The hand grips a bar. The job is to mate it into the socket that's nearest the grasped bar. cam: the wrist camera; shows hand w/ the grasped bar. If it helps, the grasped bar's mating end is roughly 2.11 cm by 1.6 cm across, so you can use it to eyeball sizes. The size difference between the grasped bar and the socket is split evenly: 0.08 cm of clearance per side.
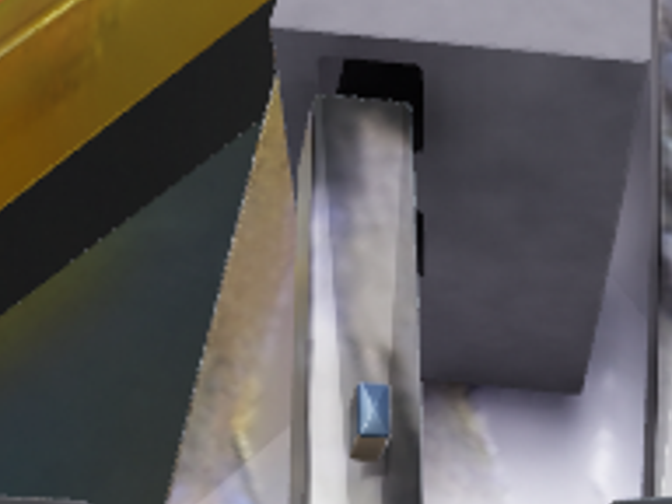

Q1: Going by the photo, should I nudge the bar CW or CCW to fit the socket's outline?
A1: Nudge it 11° CCW.
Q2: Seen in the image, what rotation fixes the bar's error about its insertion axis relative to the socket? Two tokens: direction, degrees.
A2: anticlockwise 11
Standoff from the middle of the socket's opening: 0.64 cm
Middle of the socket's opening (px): [371, 106]
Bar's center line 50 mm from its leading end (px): [353, 406]
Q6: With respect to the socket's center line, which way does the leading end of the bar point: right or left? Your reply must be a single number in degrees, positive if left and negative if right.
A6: 10
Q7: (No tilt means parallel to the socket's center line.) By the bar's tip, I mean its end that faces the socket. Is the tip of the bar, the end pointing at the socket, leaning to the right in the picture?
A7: No
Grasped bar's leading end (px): [353, 134]
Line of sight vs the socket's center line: 49 degrees
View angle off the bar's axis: 52 degrees
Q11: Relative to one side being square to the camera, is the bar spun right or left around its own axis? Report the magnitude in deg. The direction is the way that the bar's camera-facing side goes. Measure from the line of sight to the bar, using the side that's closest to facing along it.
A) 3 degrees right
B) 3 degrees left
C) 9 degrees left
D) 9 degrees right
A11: D
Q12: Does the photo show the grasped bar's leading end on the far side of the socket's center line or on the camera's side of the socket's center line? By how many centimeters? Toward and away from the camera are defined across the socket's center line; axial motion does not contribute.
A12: Far side, 0.06 cm
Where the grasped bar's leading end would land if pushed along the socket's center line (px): [359, 106]
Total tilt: 10 degrees
